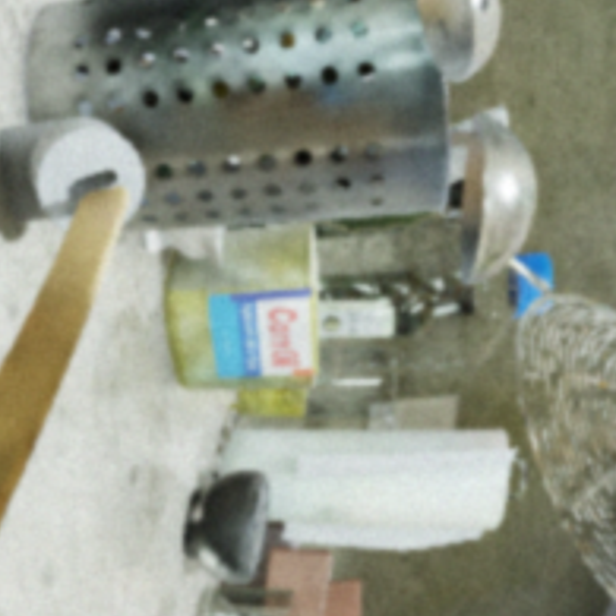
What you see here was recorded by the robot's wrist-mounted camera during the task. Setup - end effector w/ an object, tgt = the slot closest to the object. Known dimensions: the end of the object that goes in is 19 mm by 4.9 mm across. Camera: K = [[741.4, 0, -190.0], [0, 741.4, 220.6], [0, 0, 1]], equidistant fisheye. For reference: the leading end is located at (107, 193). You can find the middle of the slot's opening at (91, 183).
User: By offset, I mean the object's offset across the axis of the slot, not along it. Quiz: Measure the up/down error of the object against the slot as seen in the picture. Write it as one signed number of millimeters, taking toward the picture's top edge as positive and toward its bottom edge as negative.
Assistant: -2 mm

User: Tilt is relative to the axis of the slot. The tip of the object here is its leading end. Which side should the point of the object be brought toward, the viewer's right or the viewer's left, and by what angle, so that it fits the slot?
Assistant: The viewer's left, 16°

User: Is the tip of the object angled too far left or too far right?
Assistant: Too far right

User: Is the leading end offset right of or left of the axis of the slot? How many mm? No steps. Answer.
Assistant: 6 mm right

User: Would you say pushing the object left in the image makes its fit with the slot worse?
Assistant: No

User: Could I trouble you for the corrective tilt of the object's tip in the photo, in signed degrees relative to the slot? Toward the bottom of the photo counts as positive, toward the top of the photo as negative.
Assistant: +6°

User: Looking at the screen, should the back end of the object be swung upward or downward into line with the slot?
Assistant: upward
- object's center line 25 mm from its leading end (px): (98, 217)
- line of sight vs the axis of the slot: 16°
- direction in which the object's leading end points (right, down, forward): [0.48, -0.35, 0.81]
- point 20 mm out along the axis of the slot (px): (99, 197)
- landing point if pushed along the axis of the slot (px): (105, 190)
